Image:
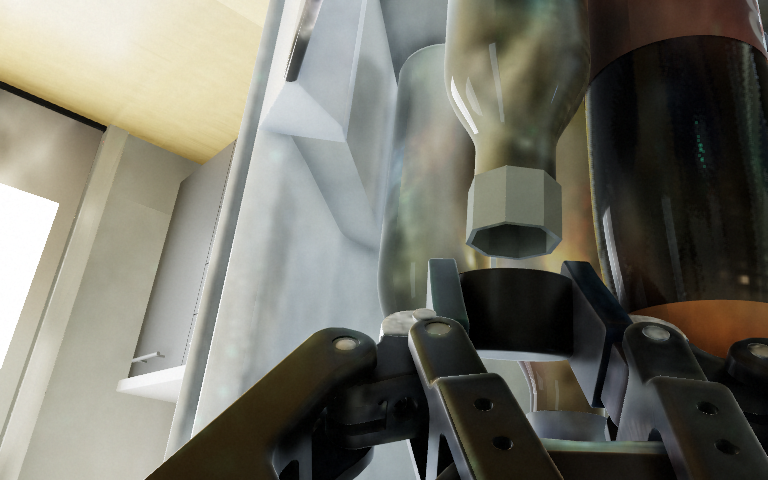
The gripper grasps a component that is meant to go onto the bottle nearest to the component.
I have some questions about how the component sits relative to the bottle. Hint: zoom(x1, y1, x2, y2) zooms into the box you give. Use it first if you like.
zoom(400, 170, 610, 380)
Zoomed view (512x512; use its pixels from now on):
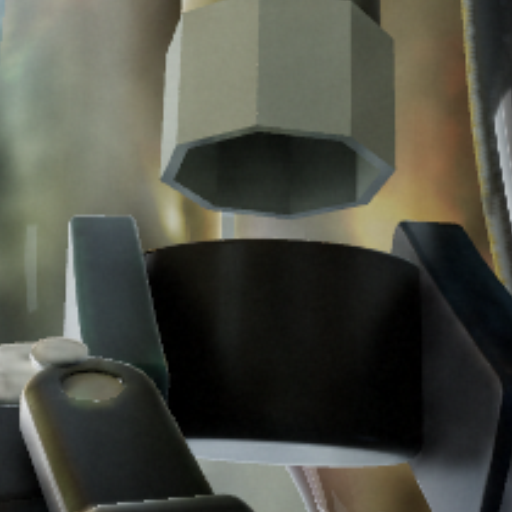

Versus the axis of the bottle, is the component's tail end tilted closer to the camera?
no
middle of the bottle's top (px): [273, 177]
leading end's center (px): [274, 267]
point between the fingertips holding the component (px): [252, 302]
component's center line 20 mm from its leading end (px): [271, 454]
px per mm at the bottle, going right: 9.2
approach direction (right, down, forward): [0.09, -0.92, 0.39]
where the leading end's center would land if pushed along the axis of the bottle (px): [275, 178]
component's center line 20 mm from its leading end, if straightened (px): [272, 450]
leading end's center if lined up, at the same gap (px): [272, 266]
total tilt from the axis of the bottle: 9°
